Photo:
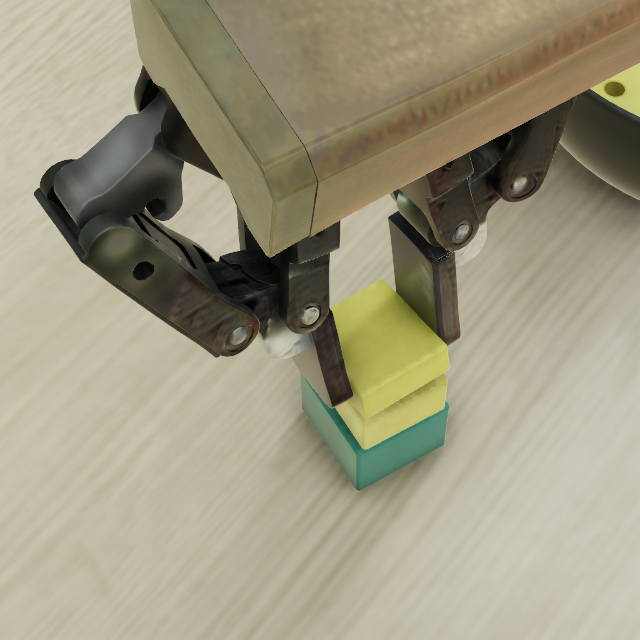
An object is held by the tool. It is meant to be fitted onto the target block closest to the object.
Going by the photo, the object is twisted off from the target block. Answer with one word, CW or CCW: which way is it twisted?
CCW

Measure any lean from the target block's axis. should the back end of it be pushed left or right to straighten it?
right

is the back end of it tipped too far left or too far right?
left

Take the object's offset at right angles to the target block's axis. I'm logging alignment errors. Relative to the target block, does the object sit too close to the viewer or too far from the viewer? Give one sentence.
It sits too close to the viewer.

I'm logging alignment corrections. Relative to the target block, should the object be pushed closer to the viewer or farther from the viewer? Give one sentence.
It should be pushed farther from the viewer.

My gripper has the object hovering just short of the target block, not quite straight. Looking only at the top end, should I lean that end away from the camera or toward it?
Toward the camera.
